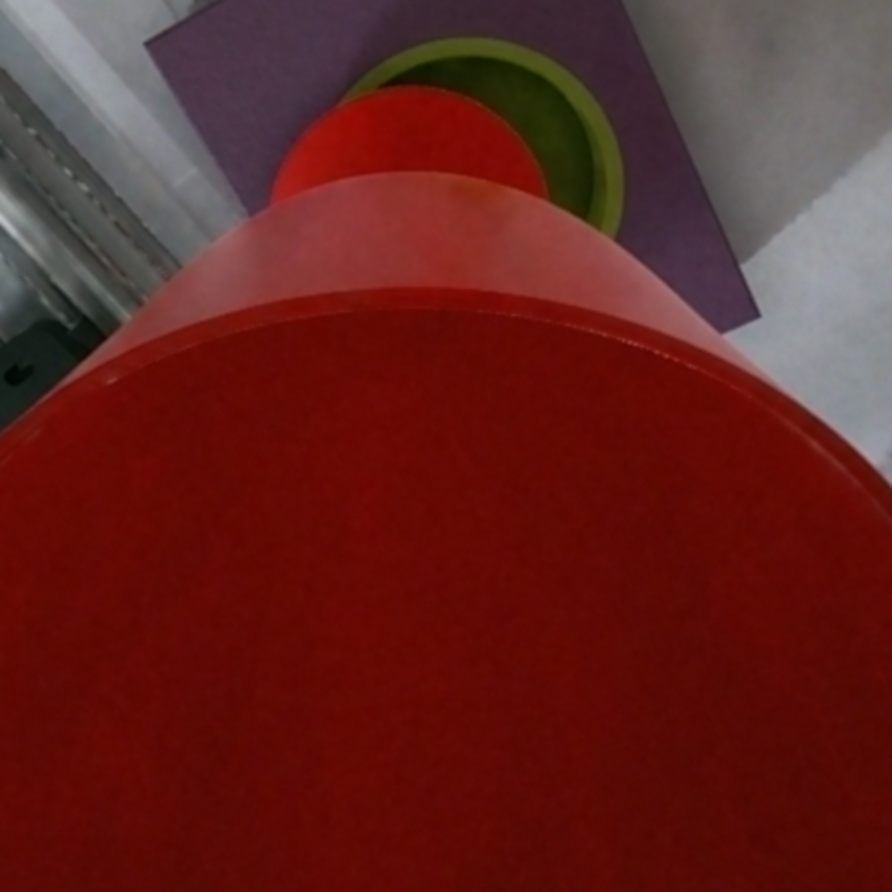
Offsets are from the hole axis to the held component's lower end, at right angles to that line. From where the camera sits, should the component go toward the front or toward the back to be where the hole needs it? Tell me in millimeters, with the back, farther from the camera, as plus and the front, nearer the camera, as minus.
-4.4 mm
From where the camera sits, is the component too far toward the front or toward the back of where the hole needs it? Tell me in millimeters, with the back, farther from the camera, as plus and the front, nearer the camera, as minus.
+4.4 mm
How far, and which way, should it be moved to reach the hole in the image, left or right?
16.0 mm right
